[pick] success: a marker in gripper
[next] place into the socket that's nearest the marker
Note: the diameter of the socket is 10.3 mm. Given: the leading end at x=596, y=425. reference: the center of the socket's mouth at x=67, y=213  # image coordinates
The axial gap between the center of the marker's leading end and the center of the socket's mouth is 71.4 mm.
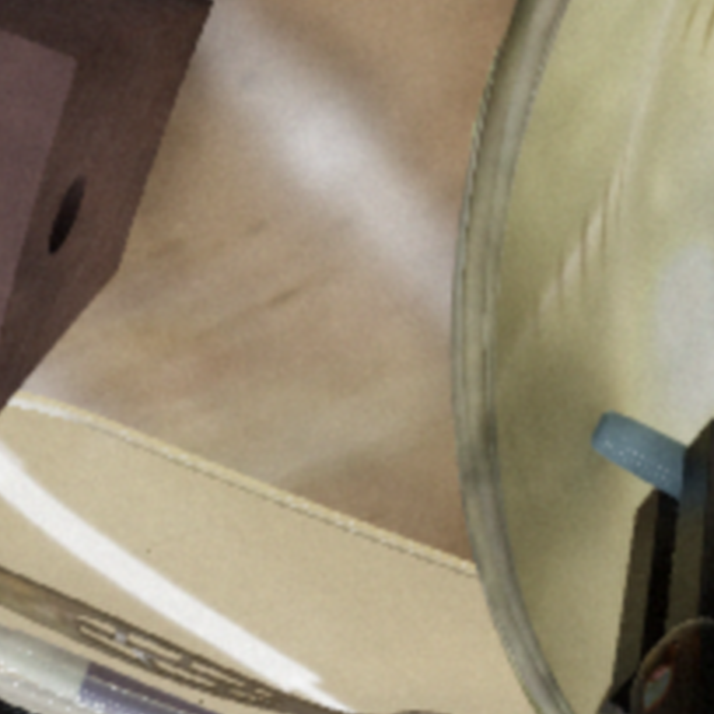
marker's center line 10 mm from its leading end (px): x=662, y=461
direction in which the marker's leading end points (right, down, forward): [-0.86, -0.47, -0.20]
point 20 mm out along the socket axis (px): x=216, y=273
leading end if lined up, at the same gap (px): x=602, y=428
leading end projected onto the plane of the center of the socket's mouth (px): x=72, y=215
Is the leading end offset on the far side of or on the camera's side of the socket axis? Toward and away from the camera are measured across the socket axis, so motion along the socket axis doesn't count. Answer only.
far side
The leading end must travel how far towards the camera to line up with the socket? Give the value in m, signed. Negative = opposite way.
+0.0030
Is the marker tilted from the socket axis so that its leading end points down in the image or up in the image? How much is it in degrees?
up, 6.8 degrees
